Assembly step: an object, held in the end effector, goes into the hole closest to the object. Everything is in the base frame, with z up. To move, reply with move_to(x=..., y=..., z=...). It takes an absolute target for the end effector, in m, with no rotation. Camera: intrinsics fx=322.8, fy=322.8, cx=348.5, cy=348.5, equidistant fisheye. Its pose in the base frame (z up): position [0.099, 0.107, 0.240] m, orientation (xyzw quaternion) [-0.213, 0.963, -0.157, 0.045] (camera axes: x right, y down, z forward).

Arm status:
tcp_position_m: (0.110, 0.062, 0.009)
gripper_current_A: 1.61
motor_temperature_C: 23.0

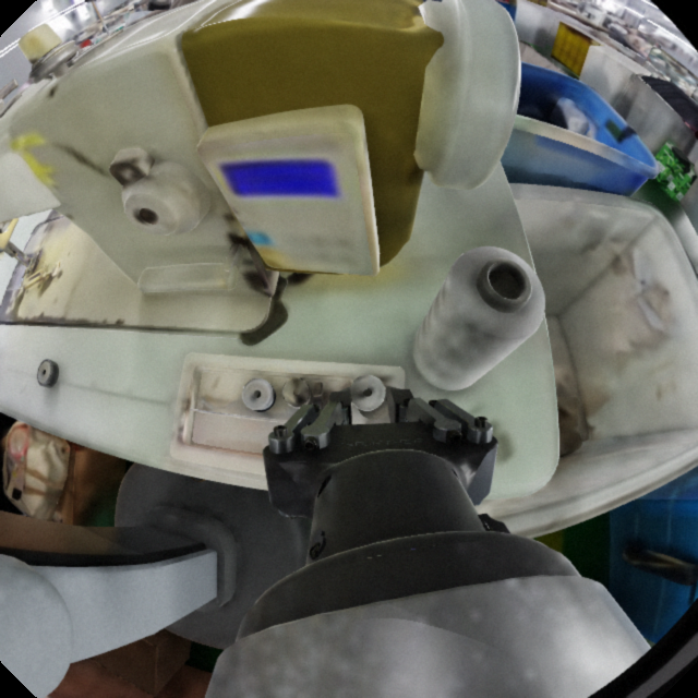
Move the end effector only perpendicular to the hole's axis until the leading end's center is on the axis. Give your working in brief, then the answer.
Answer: Now at (0.110, 0.062, 0.009)
Move by (-0.007, 0.003, 0.000)
x: 0.110 - 0.007 = 0.103
y: 0.062 + 0.003 = 0.065
z: 0.009 + 0.000 = 0.009
Answer: move_to(x=0.103, y=0.065, z=0.009)
